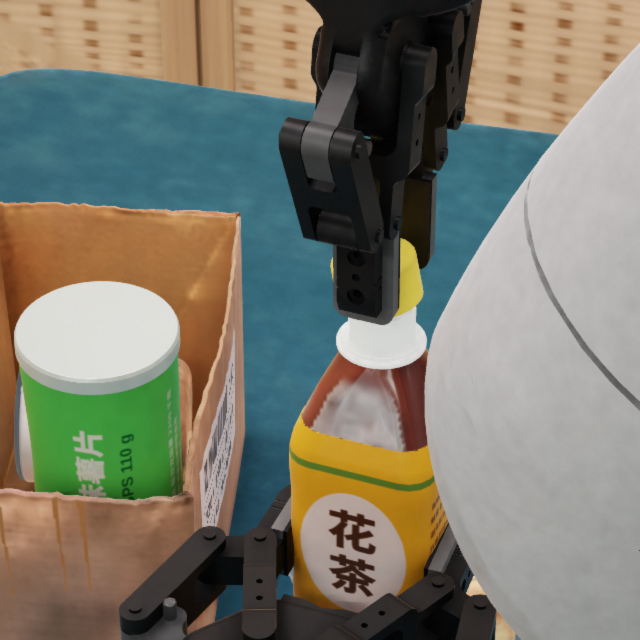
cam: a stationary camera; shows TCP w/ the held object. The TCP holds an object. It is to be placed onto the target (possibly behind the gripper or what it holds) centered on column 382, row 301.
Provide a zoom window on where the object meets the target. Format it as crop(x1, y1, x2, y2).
crop(290, 250, 430, 390)
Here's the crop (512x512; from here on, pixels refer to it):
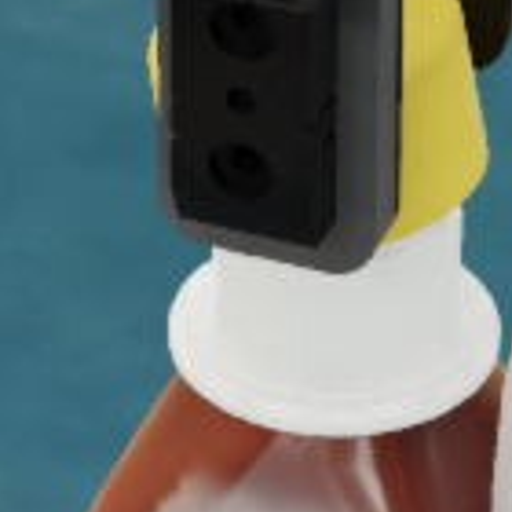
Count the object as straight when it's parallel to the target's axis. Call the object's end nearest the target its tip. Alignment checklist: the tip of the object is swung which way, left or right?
right
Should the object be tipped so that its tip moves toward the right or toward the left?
Its tip should move toward the left.
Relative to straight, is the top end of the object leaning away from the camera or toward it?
It leans 4 degrees away from the camera.
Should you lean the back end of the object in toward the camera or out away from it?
toward
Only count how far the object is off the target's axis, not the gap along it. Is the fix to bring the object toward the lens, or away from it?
Away from the lens, 7.8 mm.
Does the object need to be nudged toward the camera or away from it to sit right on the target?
Away from it
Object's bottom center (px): (329, 175)
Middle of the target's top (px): (336, 187)
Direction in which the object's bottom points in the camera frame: [0.16, 0.84, 0.51]
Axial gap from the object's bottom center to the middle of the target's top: 7.0 mm
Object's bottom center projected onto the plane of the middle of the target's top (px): (329, 234)
